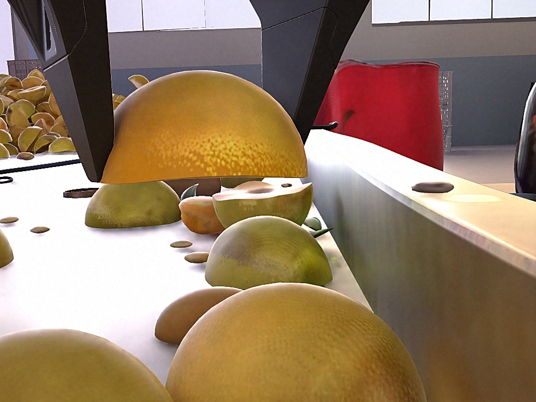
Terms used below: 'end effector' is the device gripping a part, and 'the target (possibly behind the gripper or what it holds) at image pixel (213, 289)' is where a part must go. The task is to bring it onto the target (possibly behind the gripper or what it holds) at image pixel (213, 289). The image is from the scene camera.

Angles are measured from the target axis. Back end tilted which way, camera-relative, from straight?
Away from the camera.

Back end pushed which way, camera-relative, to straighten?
Toward the camera.

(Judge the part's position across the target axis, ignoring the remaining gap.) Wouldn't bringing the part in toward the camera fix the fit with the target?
No

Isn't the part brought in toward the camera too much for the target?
Yes

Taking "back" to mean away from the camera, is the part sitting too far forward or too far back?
too far forward

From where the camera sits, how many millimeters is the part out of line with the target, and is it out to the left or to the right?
2.1 mm, to the left

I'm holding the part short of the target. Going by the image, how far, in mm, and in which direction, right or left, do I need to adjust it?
2.1 mm, right

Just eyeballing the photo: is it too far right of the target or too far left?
It's too far left.

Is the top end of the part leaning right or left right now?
Right

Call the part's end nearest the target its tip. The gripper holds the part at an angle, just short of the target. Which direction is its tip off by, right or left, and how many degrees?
Left, 2 degrees

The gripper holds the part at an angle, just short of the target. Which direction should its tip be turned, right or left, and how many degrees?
Right, 2 degrees
